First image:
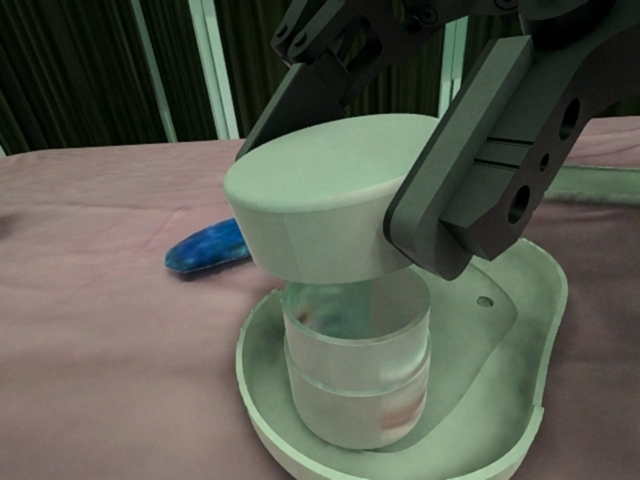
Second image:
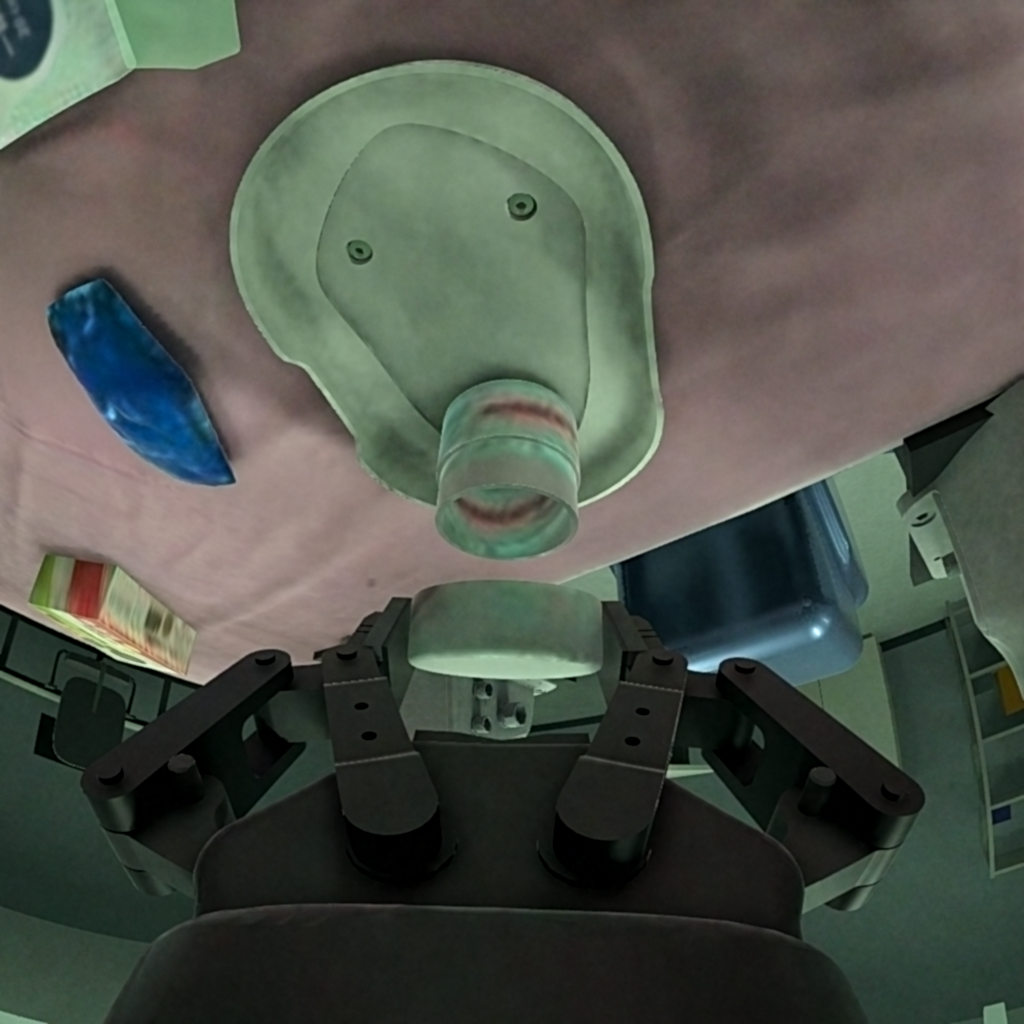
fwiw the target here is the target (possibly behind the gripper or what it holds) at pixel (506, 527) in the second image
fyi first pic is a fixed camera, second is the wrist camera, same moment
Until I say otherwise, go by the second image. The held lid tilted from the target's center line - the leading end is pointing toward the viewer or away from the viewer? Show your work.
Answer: Leading end at (506, 605)
10 mm back along its center line: (505, 639)
If it were straight, that would be at (506, 637)
The difference has a component of 1.7 px away from the viewer
At about 1.11 px/mm, that's 1.7 / 1.11 = 1.5 mm
Its back end leans asin(1.5 / 10) = 9° that way, so its leading end points toward the viewer
Answer: toward

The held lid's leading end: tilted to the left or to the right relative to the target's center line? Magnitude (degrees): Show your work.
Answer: Leading end at (506, 605)
10 mm back along its center line: (505, 639)
If it were straight, that would be at (506, 637)
The difference has a component of 0.1 px to the left
At about 3.48 px/mm, that's 0.1 / 3.48 = 0.0 mm
Its back end leans asin(0.0 / 10) = 0° that way
Answer: 0°

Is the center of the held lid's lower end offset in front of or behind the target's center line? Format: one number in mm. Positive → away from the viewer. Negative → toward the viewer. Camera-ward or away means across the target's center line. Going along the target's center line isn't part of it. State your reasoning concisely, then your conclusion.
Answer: The second image: leading end at (506, 605), target at (506, 527)
The first image: leading end at (347, 216), target at (353, 290)
Let g be the gap along the axis, d the offset away from the second image's camera, and s the offset to the right in the second image
s ≈ 0.7 mm
In the second image it looks 23.1 mm out along the axis: 0.85 g + 0.52 d = 23.1
In the first image it looks 19.8 mm out along the axis: 0.8 g - 0.38 d - 0.46 s = 19.8
Solving: g = 26.0 mm, d = 1.9 mm
Answer: 1.9

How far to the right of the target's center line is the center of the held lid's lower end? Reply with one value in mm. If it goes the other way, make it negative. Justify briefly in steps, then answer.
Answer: Leading end at (506, 605), target at (506, 527)
Gap along the axis ≈ 25.9 mm
Pushed straight on, it lands at (508, 530)
Its miss has a component of 2.3 px to the right
Scale that way ≈ 3.15 px/mm
Offset = 2.3 / 3.15 = 0.7 mm
Answer: 0.7

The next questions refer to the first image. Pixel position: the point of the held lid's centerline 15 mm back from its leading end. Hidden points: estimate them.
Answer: (337, 163)

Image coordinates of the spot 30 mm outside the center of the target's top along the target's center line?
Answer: (350, 199)

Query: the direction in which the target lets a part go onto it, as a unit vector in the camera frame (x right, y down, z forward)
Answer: [0.08, 0.88, 0.46]

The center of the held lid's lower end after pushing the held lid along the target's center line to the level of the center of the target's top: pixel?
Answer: (350, 293)

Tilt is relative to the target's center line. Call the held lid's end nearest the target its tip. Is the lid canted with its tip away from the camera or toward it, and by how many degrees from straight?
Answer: Tip away from the camera, 5°

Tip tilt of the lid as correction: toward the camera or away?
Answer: As correction, the tip should be tilted 5° toward the camera.
